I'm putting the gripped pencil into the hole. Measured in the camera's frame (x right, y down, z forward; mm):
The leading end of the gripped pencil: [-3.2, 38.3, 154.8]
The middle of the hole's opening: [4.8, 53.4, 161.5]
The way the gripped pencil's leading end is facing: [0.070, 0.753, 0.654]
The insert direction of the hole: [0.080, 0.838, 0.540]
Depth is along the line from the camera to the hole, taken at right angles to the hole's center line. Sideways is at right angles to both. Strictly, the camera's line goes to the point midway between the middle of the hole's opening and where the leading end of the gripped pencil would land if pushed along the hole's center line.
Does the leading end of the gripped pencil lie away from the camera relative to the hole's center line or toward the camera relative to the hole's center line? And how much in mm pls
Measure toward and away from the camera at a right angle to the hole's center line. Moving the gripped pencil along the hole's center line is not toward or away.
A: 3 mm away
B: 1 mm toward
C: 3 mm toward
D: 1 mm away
A
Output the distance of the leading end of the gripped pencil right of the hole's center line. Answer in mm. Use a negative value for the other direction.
-6
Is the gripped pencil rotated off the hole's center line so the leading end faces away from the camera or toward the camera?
Away
